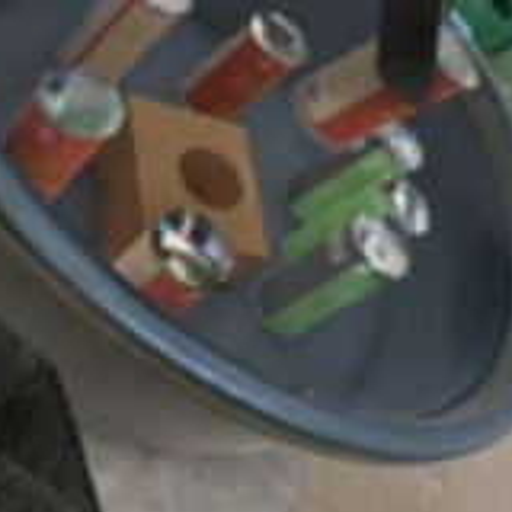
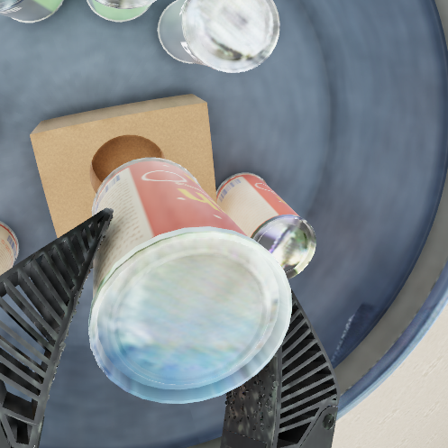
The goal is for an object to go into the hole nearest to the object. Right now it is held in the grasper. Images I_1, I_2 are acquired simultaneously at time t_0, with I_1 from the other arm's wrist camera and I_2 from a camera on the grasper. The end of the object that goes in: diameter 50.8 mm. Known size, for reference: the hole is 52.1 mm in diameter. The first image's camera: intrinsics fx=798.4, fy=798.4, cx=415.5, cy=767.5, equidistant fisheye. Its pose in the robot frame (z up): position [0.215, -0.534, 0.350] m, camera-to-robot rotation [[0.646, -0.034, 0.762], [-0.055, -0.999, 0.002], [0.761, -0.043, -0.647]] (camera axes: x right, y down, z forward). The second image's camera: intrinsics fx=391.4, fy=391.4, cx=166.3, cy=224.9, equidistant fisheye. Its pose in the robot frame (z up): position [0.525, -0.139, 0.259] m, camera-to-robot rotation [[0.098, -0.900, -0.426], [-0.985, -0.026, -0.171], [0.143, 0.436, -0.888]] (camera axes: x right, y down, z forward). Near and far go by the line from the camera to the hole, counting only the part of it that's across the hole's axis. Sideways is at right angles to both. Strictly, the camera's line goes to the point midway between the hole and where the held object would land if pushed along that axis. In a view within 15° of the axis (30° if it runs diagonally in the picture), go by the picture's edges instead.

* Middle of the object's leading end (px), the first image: (321, 114)
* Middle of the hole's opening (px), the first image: (211, 178)
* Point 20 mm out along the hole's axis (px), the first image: (231, 161)
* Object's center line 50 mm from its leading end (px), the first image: (393, 76)
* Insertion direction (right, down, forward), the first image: [-0.76, 0.04, 0.65]
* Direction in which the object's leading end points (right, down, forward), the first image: [-0.82, 0.03, 0.57]
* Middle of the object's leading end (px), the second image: (149, 214)
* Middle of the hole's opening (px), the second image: (129, 173)
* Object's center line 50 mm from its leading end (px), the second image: (169, 263)
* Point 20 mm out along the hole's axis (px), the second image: (130, 183)
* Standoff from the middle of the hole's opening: 89 mm
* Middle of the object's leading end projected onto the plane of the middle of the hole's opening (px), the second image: (135, 158)
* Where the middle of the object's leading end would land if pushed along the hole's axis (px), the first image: (224, 187)
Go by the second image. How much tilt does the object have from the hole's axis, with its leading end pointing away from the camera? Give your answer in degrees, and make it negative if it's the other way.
5
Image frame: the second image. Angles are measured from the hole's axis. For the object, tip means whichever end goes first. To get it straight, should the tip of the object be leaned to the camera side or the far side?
Lean it 5° to the camera side.
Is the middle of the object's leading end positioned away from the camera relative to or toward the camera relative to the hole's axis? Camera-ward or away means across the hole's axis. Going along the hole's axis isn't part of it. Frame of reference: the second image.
Toward
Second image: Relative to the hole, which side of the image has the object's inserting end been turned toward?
Left
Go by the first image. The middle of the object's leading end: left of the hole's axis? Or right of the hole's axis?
Right
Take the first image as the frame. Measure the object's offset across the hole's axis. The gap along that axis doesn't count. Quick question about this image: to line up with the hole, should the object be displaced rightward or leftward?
It should be displaced leftward.
